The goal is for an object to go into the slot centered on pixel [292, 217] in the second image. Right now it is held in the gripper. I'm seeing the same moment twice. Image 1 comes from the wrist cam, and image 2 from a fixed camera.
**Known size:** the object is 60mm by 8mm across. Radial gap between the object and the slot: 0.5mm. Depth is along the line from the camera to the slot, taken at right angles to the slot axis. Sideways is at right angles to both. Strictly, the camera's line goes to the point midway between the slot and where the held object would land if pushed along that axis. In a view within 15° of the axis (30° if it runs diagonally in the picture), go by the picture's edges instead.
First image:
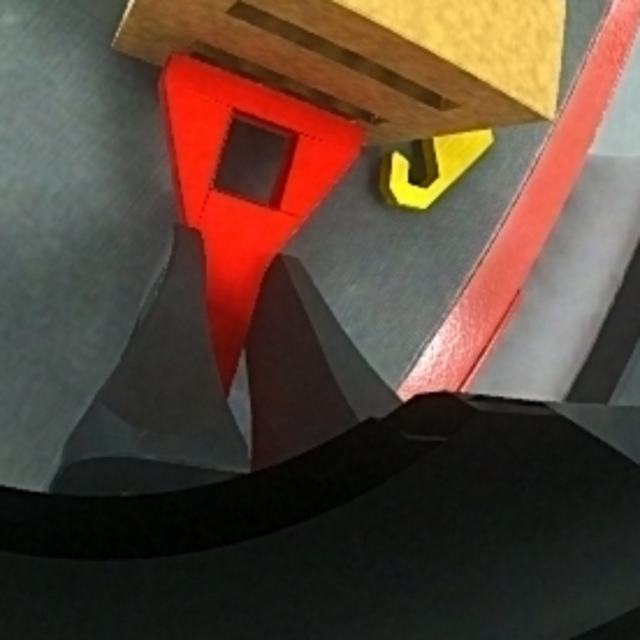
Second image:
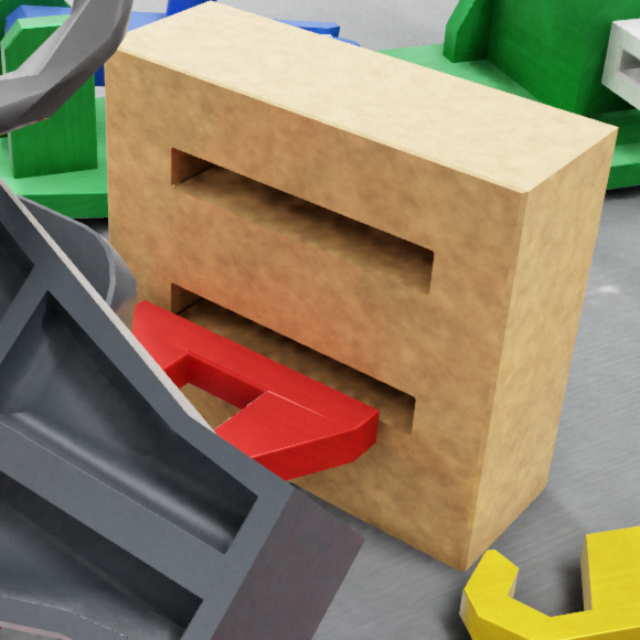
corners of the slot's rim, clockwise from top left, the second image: (171, 146), (434, 251), (429, 295), (171, 187)
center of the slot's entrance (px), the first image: (353, 61)
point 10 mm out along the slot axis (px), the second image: (259, 236)
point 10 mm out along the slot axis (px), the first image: (342, 101)

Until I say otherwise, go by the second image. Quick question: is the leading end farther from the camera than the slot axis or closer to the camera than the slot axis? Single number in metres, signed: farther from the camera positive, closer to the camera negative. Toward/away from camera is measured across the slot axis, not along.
0.0288

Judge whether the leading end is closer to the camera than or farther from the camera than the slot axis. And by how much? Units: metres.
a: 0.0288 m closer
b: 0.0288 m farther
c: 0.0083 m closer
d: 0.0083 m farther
b
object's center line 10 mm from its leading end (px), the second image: (223, 389)
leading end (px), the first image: (270, 92)
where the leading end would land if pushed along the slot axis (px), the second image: (265, 359)
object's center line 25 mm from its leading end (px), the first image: (245, 178)

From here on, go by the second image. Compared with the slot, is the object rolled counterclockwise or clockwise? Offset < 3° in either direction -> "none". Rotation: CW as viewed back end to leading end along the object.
none
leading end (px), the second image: (254, 367)
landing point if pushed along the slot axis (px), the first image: (273, 81)

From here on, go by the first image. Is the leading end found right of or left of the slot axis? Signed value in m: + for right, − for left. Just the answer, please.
-0.0178
